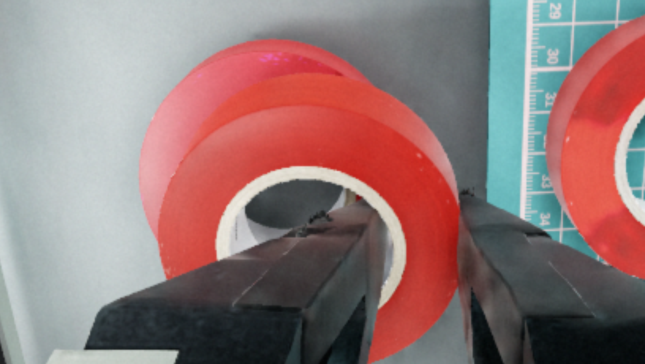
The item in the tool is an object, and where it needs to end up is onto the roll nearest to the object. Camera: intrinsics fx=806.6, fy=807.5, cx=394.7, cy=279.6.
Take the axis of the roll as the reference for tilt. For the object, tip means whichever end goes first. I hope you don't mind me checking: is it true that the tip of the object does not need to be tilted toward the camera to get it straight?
Yes
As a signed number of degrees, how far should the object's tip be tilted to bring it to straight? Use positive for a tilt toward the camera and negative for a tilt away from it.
-8°
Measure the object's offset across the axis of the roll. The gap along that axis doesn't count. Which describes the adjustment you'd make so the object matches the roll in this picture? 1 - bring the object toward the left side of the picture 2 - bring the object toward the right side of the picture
1
